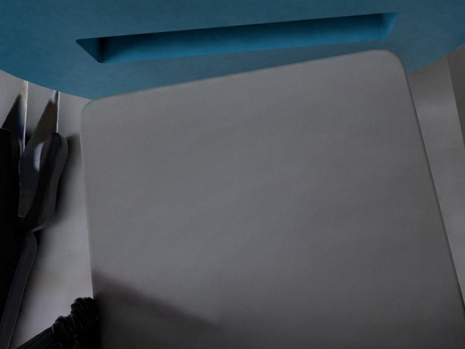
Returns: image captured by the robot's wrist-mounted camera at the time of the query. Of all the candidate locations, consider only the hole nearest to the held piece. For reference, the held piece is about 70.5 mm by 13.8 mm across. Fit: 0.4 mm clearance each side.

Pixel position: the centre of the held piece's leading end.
(242, 81)

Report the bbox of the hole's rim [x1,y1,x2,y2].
[73, 11, 400, 63]

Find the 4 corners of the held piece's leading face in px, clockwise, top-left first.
(81, 97), (394, 43), (382, 67), (106, 115)

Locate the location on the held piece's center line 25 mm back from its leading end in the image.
(259, 190)

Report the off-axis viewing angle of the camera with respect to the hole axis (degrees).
65.8

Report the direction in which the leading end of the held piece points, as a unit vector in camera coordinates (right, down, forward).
[-0.17, -0.96, 0.22]

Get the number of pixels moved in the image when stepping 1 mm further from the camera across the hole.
1.8

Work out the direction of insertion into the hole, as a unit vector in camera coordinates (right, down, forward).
[-0.08, -0.98, 0.20]

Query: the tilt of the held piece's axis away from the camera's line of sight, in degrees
69.8

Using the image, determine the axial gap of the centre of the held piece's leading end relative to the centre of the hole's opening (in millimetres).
10.4

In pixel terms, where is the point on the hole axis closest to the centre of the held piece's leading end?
(243, 81)

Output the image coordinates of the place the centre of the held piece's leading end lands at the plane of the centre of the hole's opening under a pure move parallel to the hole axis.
(239, 38)

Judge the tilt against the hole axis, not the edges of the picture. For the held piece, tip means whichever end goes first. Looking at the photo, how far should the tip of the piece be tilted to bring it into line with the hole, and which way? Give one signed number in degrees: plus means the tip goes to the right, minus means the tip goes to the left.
5.0°

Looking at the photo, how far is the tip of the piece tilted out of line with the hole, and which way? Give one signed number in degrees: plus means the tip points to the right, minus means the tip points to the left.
-5.0°

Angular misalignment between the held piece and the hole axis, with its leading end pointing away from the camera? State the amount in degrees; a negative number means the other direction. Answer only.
+1.1
